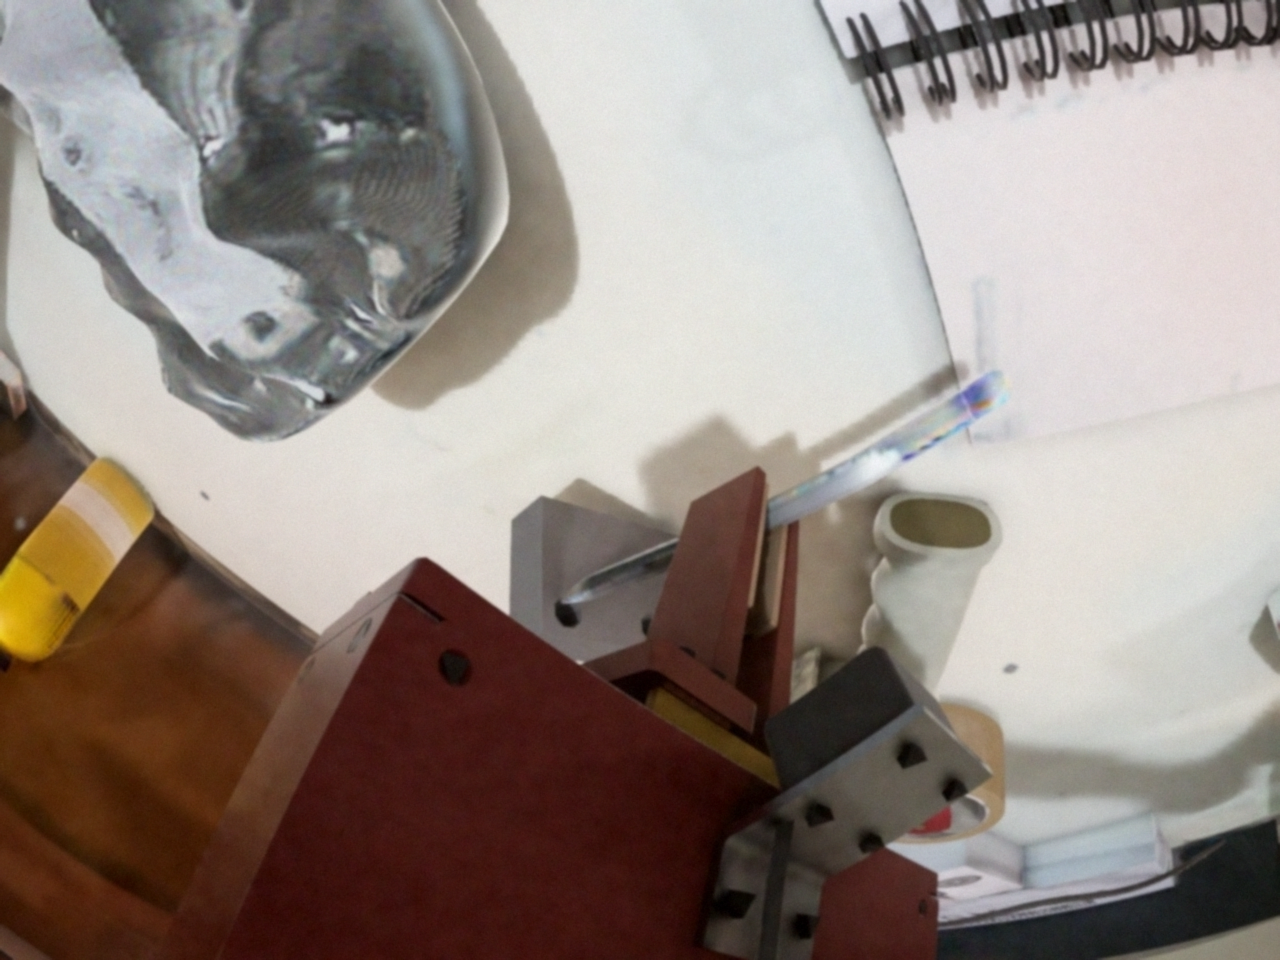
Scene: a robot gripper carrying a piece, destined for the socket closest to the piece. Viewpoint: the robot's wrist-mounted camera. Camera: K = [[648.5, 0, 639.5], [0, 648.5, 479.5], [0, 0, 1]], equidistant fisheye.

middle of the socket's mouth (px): [568, 612]
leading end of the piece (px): [561, 601]
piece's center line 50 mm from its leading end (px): [667, 552]
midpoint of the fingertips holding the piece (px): [744, 507]
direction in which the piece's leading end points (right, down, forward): [-0.68, 0.40, 0.61]
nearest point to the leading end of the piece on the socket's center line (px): [573, 609]
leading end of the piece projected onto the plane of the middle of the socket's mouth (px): [556, 604]

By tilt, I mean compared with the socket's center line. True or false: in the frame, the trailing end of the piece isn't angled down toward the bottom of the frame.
False

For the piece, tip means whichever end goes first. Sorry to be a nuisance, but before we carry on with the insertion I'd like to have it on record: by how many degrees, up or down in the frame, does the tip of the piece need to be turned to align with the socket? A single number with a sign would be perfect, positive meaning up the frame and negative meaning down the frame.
-4°

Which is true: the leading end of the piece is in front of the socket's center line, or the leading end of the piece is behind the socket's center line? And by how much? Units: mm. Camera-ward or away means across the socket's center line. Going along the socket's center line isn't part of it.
in front, 3 mm

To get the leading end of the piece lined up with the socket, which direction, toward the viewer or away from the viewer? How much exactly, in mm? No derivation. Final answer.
away, 3 mm

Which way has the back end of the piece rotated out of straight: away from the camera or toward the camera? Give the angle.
Away from the camera, 3°
